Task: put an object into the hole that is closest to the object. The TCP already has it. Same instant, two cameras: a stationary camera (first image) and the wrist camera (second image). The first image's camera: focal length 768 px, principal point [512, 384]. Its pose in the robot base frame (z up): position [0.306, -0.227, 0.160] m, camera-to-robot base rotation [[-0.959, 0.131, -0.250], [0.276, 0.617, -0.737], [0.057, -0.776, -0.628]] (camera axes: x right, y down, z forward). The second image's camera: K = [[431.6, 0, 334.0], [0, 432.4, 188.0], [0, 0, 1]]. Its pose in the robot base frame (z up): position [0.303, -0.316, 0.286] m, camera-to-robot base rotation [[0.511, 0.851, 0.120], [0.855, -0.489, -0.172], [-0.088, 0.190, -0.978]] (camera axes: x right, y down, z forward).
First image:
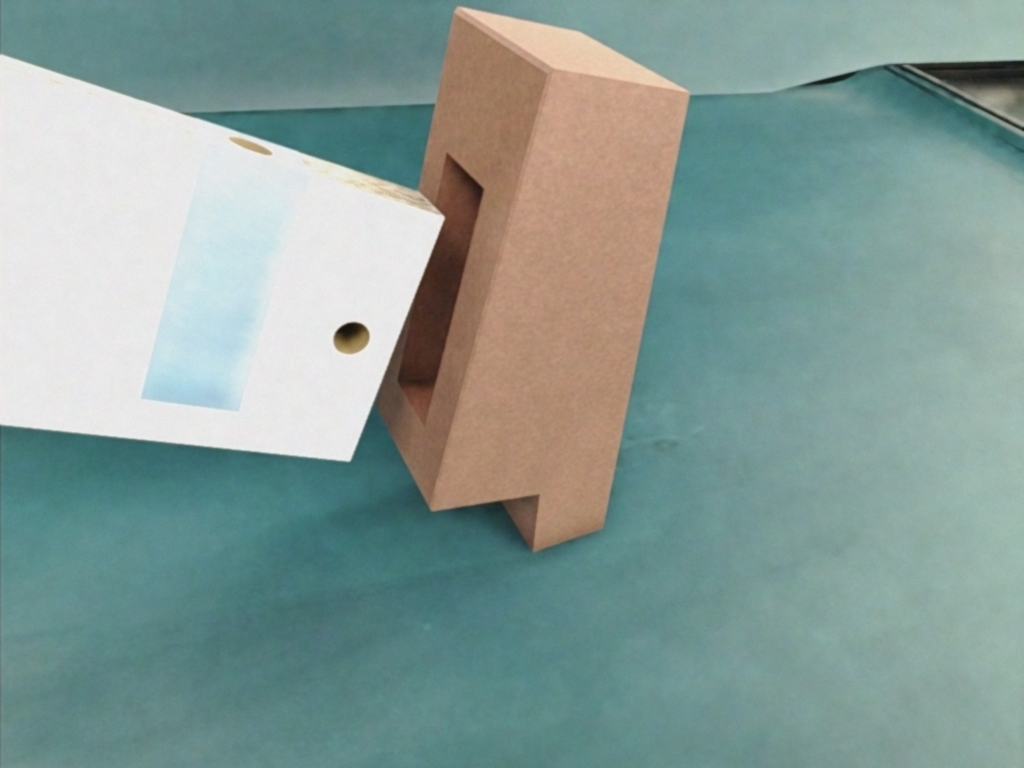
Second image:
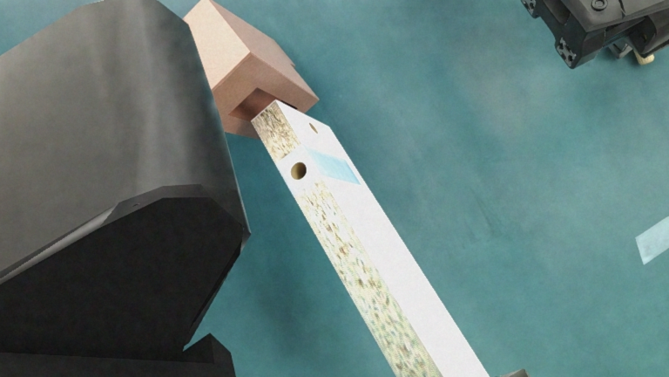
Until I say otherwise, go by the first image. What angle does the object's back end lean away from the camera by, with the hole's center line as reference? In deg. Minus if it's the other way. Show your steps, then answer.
If it were straight, the object would be seen about 69° from end-on
It's seen about 67° from end-on
Its back end leans 69 - 67 = 2° closer to the camera, so its leading end points farther from the camera
Final answer: -2
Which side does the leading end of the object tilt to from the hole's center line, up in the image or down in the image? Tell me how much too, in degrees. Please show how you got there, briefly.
Leading end at [383, 329]
50 mm back along its center line: [107, 271]
If it were straight, that would be at [102, 337]
The difference has a component of 65.8 px up in the image
At about 6.04 px/mm, that's 65.8 / 6.04 = 10.9 mm
Its back end leans asin(10.9 / 50) = 13° that way, so its leading end points down in the image
Final answer: 13° down
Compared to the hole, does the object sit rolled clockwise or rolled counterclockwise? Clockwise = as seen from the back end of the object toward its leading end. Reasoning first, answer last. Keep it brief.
Across its leading end, its midline runs from [341, 440] to [431, 204]
Matched to the hole, that would run from [338, 433] to [435, 209]
So it's rolled about 6° counterclockwise
Final answer: Counterclockwise
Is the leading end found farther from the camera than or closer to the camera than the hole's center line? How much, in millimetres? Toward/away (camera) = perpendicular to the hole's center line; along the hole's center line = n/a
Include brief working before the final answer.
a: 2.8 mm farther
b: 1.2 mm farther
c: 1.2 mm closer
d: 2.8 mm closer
The first image: leading end at [383, 329], hole at [435, 297]
The second image: leading end at [293, 123], hole at [267, 111]
Let g be the gap along the axis, d the offset away from the first image's camera, and s the offset downward in the first image
s ≈ 6.5 mm
In the first image it looks 10.3 mm out along the axis: 0.91 g + 0.42 d - 0.01 s = 10.3
In the second image it looks 6.5 mm across the axis (right is positive): -0.73 d + 0.69 s = 6.5
Solving: g = 12.7 mm, d = -2.8 mm
Final answer: d
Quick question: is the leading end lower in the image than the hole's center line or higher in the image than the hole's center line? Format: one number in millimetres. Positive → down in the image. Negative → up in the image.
6.5
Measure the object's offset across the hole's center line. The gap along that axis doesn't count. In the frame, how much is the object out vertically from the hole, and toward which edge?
6.5 mm, toward the bottom edge
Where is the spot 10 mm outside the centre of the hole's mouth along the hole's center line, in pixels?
[390, 297]
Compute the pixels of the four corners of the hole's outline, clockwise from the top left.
[446, 151], [484, 188], [424, 427], [397, 380]
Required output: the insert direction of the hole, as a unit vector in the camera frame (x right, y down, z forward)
[0.86, -0.06, 0.51]
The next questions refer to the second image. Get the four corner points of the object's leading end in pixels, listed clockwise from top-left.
[250, 121], [275, 99], [328, 126], [308, 143]
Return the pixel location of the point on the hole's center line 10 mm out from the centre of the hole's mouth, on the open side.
[279, 126]
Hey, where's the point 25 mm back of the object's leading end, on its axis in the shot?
[317, 163]
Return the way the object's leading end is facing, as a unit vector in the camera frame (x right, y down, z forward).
[-0.50, -0.81, 0.31]
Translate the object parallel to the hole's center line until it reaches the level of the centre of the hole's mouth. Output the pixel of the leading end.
[278, 104]
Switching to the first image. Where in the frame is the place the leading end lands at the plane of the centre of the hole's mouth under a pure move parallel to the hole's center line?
[441, 327]
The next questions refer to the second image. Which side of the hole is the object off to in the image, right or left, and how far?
Right, 6.5 mm
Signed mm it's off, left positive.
-6.5 mm
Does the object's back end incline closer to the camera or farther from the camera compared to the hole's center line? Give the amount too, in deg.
11° closer
